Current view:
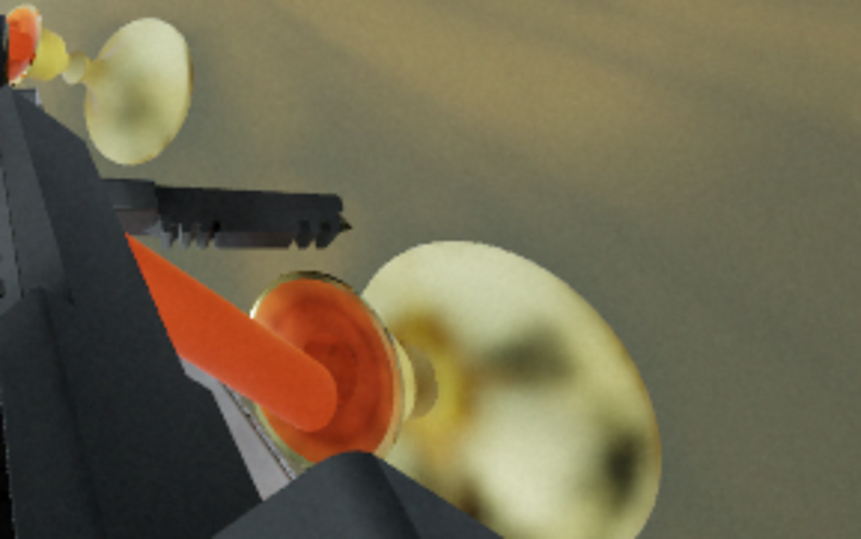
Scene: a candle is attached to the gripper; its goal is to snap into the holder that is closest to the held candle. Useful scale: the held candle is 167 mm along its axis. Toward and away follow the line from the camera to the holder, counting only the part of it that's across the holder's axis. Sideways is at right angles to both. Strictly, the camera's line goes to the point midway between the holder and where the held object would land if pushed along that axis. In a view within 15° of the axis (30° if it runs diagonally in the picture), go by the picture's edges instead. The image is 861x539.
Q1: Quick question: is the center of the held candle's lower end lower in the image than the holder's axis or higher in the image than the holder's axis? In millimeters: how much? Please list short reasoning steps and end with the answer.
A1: Leading end at (309, 395), holder at (313, 366)
Gap along the axis ≈ 10.6 mm
Pushed straight in, it lands at (343, 398)
Its miss has a component of 29.2 px toward the bottom of the picture
Scale that way ≈ 6.12 px/mm
Offset = 29.2 / 6.12 = 4.8 mm
So: lower, 4.8 mm

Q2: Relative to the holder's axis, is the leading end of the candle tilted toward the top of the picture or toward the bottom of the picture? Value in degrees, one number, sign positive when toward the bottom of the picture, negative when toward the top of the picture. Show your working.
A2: Leading end at (309, 395)
30 mm back along its center line: (210, 332)
If it were straight, that would be at (198, 386)
The difference has a component of 55.2 px toward the top of the picture
At about 7.1 px/mm, that's 55.2 / 7.1 = 7.8 mm
Its rear end leans asin(7.8 / 30) = 15° that way, so its leading end points toward the bottom of the picture
So: +15

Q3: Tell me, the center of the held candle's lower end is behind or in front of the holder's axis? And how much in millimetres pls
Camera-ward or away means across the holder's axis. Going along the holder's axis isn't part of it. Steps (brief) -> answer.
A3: Leading end at (309, 395), holder at (313, 366)
Gap along the axis ≈ 10.6 mm
Pushed straight in, it lands at (343, 398)
Its miss has a component of 26.6 px toward the viewer
Scale that way ≈ 4.71 px/mm
Offset = 26.6 / 4.71 = 5.6 mm
So: in front, 5.6 mm
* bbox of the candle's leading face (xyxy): [281, 360, 340, 433]
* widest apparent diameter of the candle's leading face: 73 px
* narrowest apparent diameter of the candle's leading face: 58 px
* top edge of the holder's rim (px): (303, 281)
